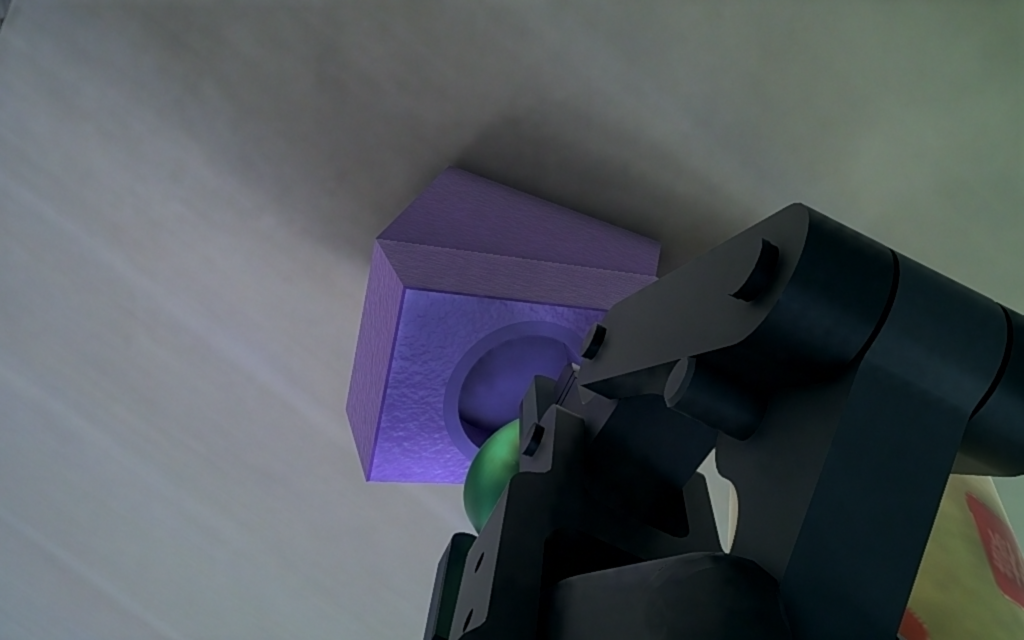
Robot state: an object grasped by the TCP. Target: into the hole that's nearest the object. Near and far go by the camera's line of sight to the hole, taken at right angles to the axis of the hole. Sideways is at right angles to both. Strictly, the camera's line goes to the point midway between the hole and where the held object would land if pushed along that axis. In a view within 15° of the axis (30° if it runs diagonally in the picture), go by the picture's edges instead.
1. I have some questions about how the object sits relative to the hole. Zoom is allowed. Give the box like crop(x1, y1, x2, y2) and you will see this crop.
crop(250, 200, 650, 600)
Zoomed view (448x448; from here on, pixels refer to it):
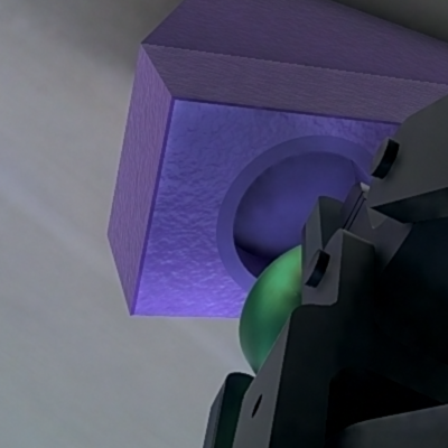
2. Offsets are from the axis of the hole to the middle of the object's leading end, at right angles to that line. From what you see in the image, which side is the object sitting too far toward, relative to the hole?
The left
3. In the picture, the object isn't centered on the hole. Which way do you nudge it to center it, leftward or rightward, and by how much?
Rightward, 8.4 mm
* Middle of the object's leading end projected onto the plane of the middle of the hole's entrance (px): (263, 224)
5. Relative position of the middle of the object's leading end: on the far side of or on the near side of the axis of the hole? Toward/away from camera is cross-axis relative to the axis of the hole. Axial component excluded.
Near side
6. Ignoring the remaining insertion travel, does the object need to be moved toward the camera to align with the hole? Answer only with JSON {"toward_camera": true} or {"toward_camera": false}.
{"toward_camera": false}
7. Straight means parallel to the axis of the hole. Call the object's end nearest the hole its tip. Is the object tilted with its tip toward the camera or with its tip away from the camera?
It's tilted 4° with its tip toward the camera.
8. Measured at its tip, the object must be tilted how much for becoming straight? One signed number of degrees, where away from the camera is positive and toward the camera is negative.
+4°
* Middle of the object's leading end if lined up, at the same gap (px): (367, 305)
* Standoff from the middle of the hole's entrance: 35.6 mm
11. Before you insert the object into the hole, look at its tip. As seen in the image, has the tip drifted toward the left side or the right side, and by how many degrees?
The left side, 4 degrees
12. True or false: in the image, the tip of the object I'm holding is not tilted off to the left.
False
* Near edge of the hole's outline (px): (270, 165)
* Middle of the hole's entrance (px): (307, 222)
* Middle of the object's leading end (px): (316, 310)
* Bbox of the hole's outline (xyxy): [233, 151, 378, 289]
